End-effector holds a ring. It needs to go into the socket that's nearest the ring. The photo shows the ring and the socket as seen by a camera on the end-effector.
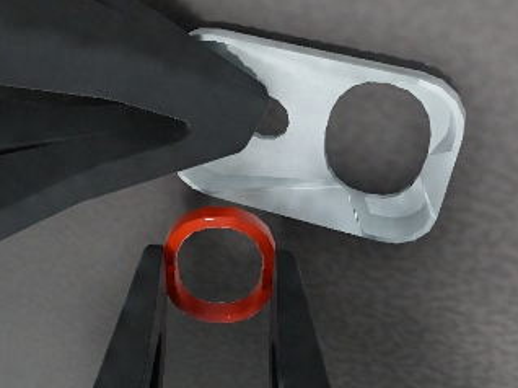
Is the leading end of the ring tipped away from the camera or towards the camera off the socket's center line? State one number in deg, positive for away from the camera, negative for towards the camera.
8

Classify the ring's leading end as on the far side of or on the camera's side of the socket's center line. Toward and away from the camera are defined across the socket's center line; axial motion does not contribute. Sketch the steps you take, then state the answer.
Leading end at (219, 260), socket at (301, 143)
Gap along the axis ≈ 11.3 mm
Pushed straight in, it lands at (238, 224)
Its miss has a component of 100.3 px away from the camera
Scale that way ≈ 3.84 px/mm
Offset = 100.3 / 3.84 = 26.1 mm
So: Far side

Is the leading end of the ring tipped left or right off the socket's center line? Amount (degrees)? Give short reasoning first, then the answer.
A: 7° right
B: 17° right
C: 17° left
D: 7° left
Leading end at (219, 260)
10 mm back along its center line: (217, 297)
If it were straight, that would be at (201, 296)
The difference has a component of 15.6 px right
At about 5.36 px/mm, that's 15.6 / 5.36 = 2.9 mm
Its back end leans asin(2.9 / 10) = 17° that way, so its leading end points left
So: C

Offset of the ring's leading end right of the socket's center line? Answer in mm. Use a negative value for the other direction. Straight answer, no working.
-3.8

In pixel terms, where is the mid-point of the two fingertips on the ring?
(219, 256)

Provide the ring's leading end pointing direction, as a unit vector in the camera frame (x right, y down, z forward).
[0.03, -0.64, 0.76]

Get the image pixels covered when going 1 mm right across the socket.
5.5
